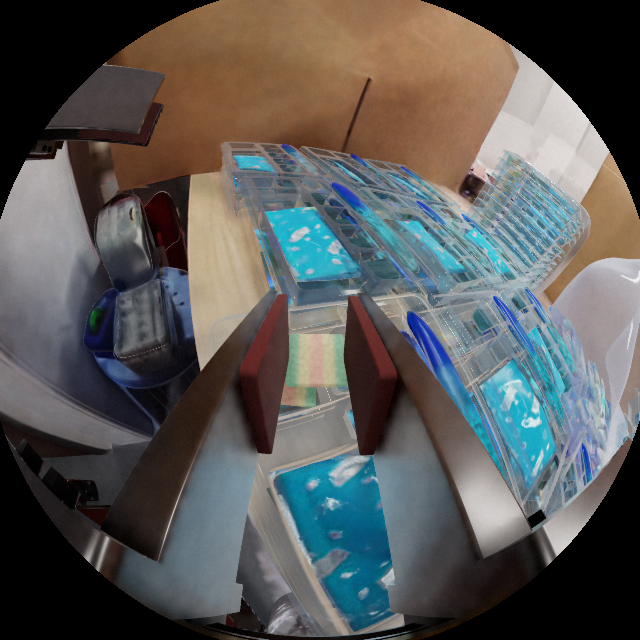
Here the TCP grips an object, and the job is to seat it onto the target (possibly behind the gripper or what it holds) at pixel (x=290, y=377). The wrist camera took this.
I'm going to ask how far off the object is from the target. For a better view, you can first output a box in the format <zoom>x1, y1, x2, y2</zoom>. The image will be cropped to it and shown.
<zoom>210, 290, 360, 440</zoom>
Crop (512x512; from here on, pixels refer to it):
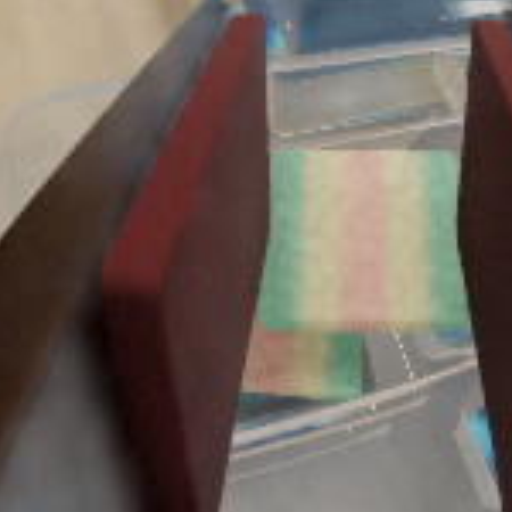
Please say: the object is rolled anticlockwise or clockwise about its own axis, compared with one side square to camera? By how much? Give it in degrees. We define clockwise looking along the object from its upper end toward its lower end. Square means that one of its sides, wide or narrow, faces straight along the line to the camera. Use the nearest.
anticlockwise, 3 degrees
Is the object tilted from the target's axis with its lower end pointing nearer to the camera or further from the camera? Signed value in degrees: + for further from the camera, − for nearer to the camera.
-3
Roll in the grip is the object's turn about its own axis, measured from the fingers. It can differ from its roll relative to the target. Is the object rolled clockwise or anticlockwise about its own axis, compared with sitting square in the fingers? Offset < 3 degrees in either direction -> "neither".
neither
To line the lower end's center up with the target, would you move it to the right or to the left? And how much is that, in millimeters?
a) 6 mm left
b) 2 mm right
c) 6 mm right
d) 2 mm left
a
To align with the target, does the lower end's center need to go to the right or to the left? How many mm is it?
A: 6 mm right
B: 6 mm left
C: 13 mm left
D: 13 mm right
B
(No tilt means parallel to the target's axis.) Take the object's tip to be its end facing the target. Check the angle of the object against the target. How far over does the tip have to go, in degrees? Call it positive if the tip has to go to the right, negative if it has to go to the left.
-13°
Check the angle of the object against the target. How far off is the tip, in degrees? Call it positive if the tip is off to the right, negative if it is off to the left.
+13°
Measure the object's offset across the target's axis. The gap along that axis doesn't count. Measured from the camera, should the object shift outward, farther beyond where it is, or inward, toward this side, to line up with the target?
Inward
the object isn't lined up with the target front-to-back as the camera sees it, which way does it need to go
forward, toward the camera
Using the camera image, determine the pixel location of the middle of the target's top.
(275, 297)
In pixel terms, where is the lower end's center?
(363, 243)
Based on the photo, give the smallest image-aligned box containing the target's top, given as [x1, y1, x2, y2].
[171, 201, 367, 398]
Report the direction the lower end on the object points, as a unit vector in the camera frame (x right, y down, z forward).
[-0.04, 0.69, 0.73]
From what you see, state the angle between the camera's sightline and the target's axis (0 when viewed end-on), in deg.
23 degrees
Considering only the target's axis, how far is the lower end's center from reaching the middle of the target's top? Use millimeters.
11 mm
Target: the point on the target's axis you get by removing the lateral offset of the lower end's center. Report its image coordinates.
(289, 259)
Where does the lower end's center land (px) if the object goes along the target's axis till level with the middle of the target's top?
(342, 282)
